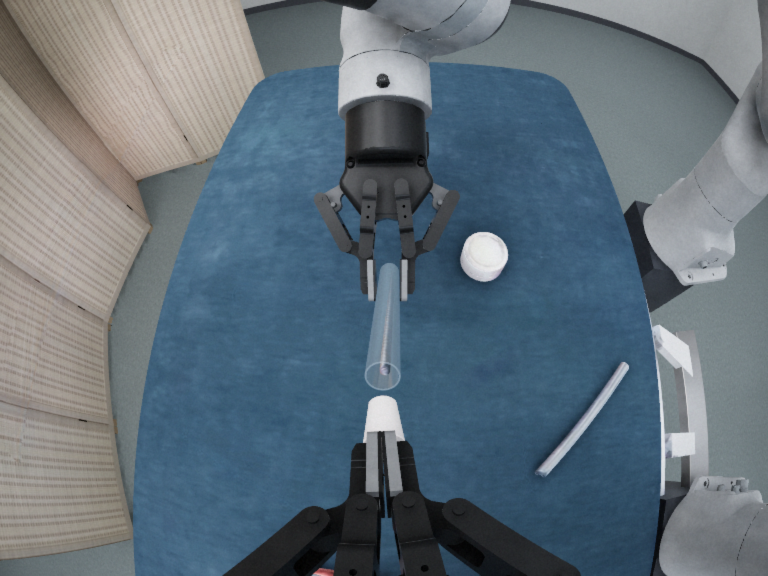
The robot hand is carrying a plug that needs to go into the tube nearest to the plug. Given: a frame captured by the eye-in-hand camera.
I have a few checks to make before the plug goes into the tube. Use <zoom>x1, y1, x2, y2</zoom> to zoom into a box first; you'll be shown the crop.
<zoom>320, 340, 420, 440</zoom>
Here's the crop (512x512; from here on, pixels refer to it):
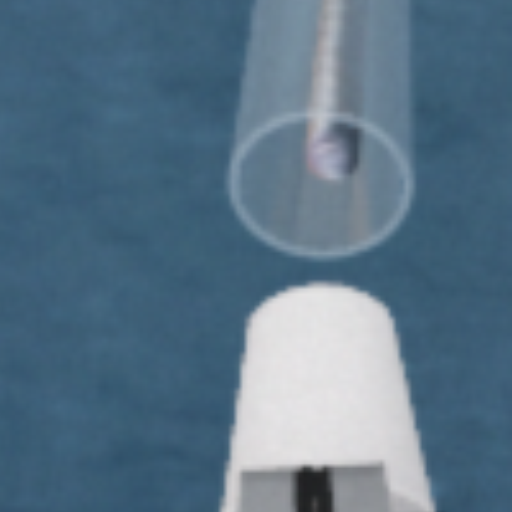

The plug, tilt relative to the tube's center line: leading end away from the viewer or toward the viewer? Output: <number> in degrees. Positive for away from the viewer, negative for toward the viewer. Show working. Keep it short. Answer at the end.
Leading end at (320, 323)
10 mm back along its center line: (323, 401)
If it were straight, that would be at (317, 385)
The difference has a component of 17.6 px away from the viewer
At about 7.09 px/mm, that's 17.6 / 7.09 = 2.5 mm
Its back end leans asin(2.5 / 10) = 14° that way, so its leading end points toward the viewer
Answer: -14

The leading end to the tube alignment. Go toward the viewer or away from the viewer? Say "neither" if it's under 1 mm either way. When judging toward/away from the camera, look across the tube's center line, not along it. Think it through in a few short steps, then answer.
Leading end at (320, 323), tube at (320, 188)
Gap along the axis ≈ 19.2 mm
Pushed straight in, it lands at (326, 217)
Its miss has a component of 28.0 px away from the viewer
Scale that way ≈ 6.97 px/mm
Offset = 28.0 / 6.97 = 4.0 mm
Answer: toward

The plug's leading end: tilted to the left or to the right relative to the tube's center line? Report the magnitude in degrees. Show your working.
Leading end at (320, 323)
10 mm back along its center line: (323, 401)
If it were straight, that would be at (317, 385)
The difference has a component of 7.2 px to the right
At about 9.86 px/mm, that's 7.2 / 9.86 = 0.7 mm
Its back end leans asin(0.7 / 10) = 4° that way, so its leading end points to the left
Answer: 4° left
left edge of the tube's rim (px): (238, 183)
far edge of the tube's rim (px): (316, 252)
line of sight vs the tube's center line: 36°
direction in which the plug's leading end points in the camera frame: [-0.03, -0.58, 0.82]
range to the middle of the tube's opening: 20.0 cm
